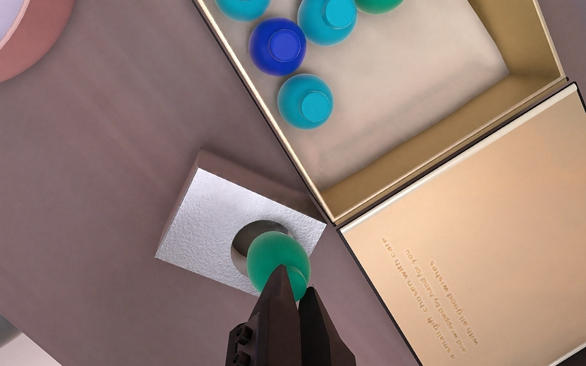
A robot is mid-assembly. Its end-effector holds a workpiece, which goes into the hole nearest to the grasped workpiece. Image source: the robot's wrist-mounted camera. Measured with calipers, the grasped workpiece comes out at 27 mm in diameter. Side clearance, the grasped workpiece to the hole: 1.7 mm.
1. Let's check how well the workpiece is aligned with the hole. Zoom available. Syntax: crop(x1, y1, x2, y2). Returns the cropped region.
crop(210, 190, 340, 320)
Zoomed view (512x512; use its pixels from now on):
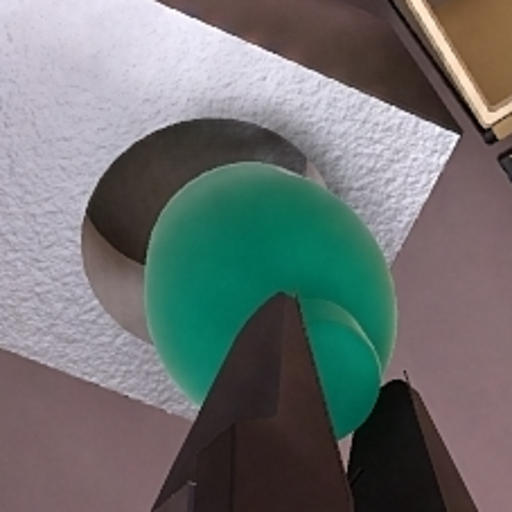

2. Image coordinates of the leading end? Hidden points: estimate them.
(243, 253)

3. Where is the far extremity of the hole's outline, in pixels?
(239, 350)

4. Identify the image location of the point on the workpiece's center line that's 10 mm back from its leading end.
(258, 281)

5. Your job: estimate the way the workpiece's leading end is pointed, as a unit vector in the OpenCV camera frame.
[-0.22, -0.17, 0.96]

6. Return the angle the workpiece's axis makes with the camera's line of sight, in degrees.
21 degrees

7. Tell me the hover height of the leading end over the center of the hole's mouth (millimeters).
2.3 mm

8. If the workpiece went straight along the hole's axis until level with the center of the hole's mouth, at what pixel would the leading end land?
(241, 245)

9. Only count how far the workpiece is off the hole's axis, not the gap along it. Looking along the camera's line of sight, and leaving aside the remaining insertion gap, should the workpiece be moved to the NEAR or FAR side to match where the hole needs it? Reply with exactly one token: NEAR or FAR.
NEAR

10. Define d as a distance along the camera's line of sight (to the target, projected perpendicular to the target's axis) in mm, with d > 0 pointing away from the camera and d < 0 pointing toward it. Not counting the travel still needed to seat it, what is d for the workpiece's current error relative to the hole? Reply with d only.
2.0

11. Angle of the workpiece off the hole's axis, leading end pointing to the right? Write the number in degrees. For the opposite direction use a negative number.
-5

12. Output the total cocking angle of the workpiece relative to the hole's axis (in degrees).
6 degrees
